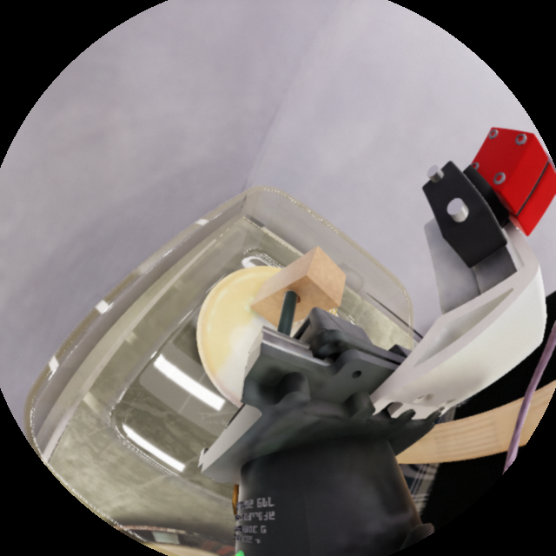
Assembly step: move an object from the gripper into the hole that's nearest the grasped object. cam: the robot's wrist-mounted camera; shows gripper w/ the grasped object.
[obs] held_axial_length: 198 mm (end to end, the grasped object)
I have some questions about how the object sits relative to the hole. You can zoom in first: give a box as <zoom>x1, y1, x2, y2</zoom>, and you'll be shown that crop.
<zoom>240, 240, 340, 340</zoom>
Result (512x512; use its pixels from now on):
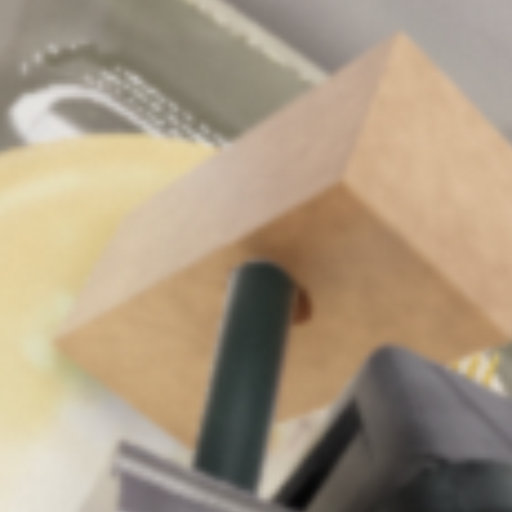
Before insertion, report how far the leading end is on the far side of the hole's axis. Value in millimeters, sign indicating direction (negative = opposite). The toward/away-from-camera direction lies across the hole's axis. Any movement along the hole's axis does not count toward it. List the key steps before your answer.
Leading end at (266, 271), hole at (268, 296)
Gap along the axis ≈ 2.3 mm
Pushed straight in, it lands at (270, 263)
Its miss has a component of 31.4 px toward the camera
Scale that way ≈ 3.19 px/mm
Offset = 31.4 / 3.19 = 9.8 mm
=> -9.8
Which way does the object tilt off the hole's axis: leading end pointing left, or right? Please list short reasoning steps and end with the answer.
Leading end at (266, 271)
30 mm back along its center line: (241, 400)
If it were straight, that would be at (211, 396)
The difference has a component of 28.6 px right
At about 5.84 px/mm, that's 28.6 / 5.84 = 4.9 mm
Its tail end leans asin(4.9 / 30) = 9° that way, so its leading end points left
=> Left
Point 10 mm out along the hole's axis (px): (251, 334)
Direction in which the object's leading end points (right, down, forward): [0.19, -0.69, 0.70]
